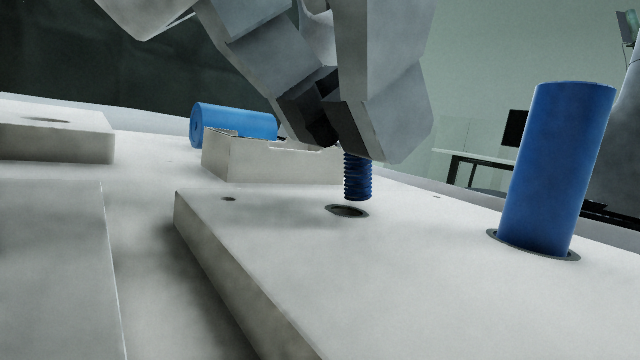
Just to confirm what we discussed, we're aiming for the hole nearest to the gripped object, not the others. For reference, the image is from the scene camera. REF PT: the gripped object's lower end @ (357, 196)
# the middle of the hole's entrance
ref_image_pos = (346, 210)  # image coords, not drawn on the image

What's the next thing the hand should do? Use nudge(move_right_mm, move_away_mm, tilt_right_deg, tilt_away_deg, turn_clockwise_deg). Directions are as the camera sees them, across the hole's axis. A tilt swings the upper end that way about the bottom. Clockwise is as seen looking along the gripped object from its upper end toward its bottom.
nudge(-2.4, -7.1, 10, 8, 0)
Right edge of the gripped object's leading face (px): (372, 197)
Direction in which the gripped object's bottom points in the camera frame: [0.03, 0.96, 0.28]
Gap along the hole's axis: 0.0030 m
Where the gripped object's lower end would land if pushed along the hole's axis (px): (356, 206)
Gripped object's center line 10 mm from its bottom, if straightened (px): (363, 163)
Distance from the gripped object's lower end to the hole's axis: 0.0075 m
